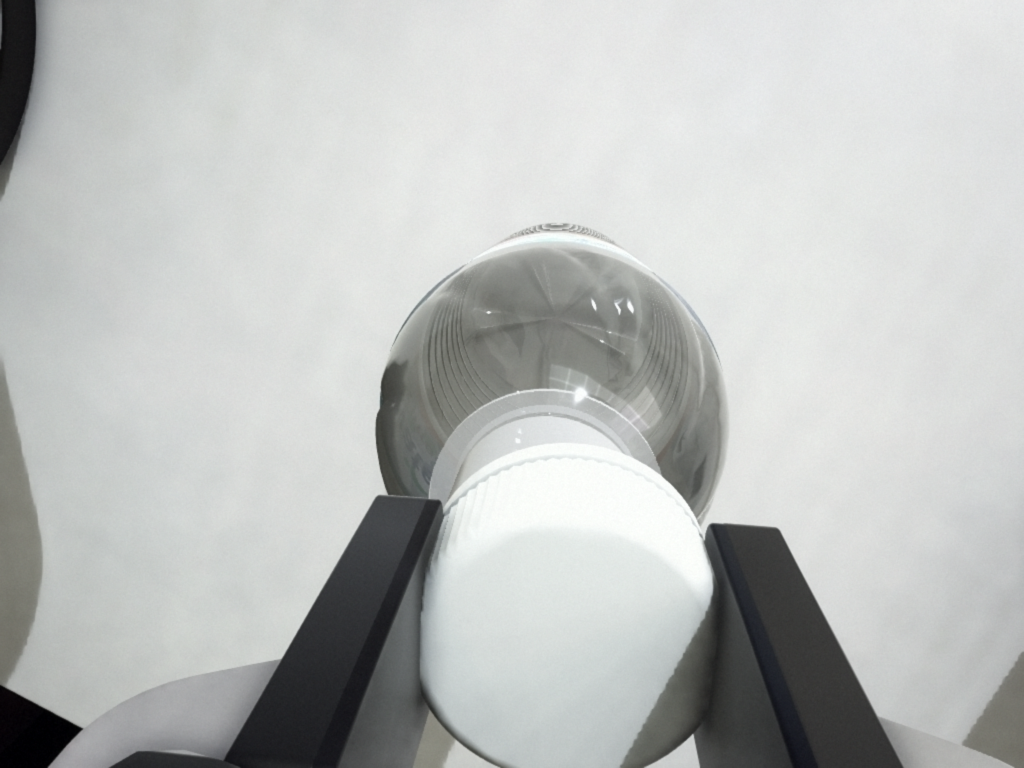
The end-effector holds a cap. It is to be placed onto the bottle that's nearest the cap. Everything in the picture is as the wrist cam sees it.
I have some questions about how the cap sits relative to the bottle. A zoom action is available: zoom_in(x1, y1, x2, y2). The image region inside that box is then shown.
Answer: zoom_in(290, 278, 780, 768)
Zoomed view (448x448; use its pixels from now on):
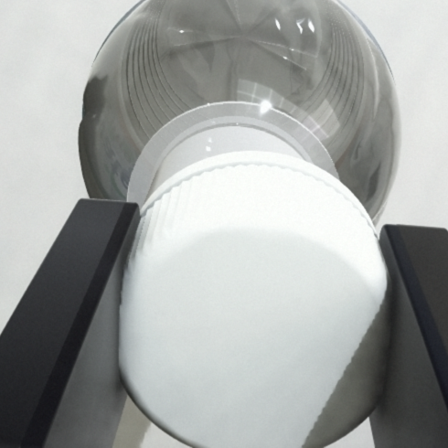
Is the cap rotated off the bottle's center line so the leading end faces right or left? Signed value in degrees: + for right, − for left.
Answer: 0
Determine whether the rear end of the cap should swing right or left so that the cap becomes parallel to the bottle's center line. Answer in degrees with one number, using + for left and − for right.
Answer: 0
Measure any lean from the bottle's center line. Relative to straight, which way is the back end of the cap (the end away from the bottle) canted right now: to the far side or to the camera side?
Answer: Far side
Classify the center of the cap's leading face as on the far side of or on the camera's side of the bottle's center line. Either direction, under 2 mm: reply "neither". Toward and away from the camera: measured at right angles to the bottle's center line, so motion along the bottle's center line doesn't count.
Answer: neither
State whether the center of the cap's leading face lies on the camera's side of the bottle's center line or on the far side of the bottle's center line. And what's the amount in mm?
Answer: camera's side, 0.6 mm
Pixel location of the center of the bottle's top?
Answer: [234, 209]
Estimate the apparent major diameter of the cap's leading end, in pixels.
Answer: 256 px
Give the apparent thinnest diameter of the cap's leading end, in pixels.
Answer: 227 px
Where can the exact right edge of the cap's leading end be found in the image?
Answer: [381, 274]
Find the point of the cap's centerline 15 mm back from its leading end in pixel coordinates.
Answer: [253, 348]
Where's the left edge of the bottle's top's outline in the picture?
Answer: [125, 206]
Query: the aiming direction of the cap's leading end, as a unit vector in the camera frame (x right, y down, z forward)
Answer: [0.06, -0.28, 0.96]
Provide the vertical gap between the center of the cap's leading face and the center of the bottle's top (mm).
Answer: 20.5 mm
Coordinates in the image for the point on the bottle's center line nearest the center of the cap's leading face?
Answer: [230, 274]
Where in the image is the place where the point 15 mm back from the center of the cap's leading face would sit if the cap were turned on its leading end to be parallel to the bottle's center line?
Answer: [253, 340]
